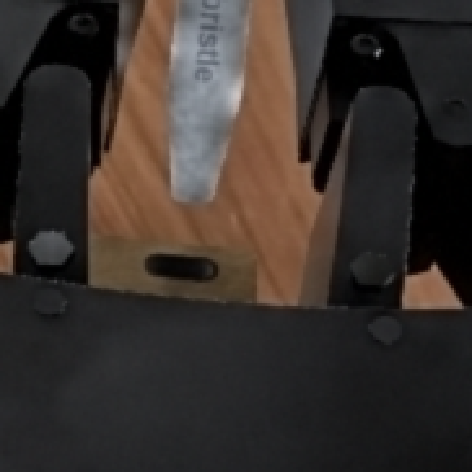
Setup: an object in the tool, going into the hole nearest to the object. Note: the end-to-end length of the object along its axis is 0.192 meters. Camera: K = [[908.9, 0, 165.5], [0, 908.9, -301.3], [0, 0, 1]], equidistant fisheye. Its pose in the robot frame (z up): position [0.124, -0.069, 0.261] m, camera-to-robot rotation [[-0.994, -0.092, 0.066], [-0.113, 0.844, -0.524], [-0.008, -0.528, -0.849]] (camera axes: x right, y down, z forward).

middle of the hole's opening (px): (181, 267)
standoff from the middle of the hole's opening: 20 mm

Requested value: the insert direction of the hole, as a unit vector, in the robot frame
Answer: [0.00, 0.86, -0.52]

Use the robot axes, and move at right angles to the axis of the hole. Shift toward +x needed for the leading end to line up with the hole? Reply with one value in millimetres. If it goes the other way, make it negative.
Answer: 0

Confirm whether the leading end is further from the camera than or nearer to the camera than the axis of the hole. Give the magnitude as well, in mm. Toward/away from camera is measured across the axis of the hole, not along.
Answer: 0 mm

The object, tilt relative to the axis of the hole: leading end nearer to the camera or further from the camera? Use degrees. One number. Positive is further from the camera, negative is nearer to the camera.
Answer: +12

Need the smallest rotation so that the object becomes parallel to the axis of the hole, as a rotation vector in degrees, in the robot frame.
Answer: [12, 0, 0]
